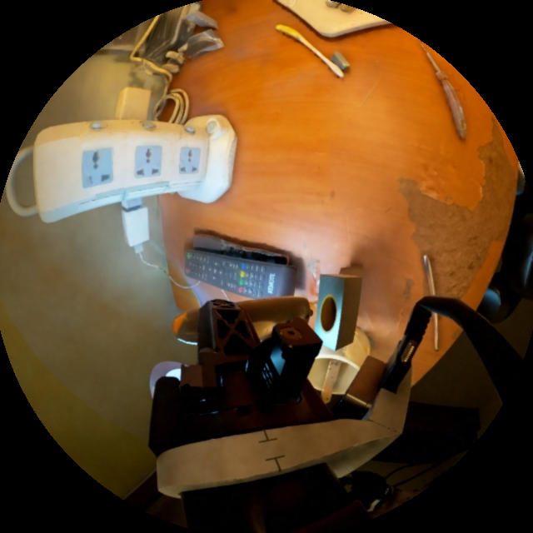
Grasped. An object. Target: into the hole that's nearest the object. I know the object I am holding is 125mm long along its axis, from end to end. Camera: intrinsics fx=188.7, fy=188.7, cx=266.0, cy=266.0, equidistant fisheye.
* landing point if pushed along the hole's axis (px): (327, 309)
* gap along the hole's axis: 25 mm
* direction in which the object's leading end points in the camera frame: [0.86, 0.02, 0.51]
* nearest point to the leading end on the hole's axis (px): (311, 318)
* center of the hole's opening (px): (328, 314)
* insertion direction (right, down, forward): [0.86, 0.02, 0.51]
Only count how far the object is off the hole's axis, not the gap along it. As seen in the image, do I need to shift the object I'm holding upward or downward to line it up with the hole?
downward
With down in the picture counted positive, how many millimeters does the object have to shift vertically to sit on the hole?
6 mm
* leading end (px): (311, 312)
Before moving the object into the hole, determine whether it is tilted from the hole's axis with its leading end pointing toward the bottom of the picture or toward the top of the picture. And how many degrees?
down, 0.4°
